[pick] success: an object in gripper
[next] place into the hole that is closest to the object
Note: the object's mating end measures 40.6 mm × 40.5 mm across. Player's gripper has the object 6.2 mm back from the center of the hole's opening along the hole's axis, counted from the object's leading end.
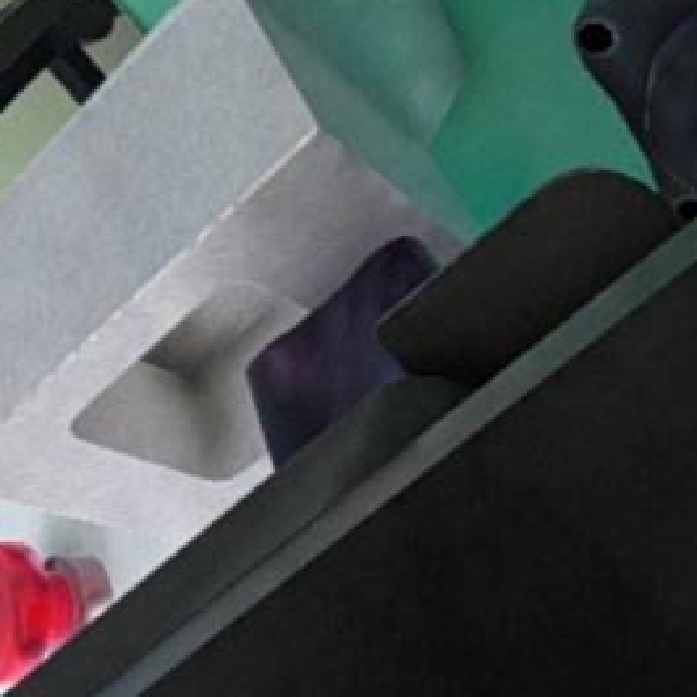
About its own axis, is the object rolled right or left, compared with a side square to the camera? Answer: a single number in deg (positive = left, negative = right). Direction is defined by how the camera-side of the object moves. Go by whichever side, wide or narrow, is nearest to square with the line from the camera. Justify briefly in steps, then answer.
Across its leading end, its midline runs from (302, 409) to (463, 275)
Square to the camera, that would run from (285, 394) to (476, 293)
So it's rolled about 19° left
So: 19

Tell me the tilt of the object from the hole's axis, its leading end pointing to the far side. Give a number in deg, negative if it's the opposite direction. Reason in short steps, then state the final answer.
If it were straight, the object would be seen about 56° from end-on
It's seen about 51° from end-on
Its tail end leans 56 - 51 = 5° to the near side, so its leading end points to the far side
So: 5

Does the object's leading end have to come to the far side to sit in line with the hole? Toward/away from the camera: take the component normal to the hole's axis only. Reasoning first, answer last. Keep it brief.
Leading end at (380, 344), hole at (231, 392)
Gap along the axis ≈ 6.2 mm
Pushed straight in, it lands at (367, 319)
Its miss has a component of 8.6 px to the near side
Scale that way ≈ 3.27 px/mm
Offset = 8.6 / 3.27 = 2.6 mm
So: Yes
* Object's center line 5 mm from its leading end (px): (391, 364)
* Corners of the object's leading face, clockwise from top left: (232, 371), (402, 222), (515, 319), (362, 442)
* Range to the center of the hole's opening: 18.1 cm
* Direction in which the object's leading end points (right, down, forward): [-0.33, -0.68, 0.65]
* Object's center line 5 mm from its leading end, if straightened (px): (391, 365)
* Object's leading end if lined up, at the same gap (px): (241, 418)
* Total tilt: 5 degrees
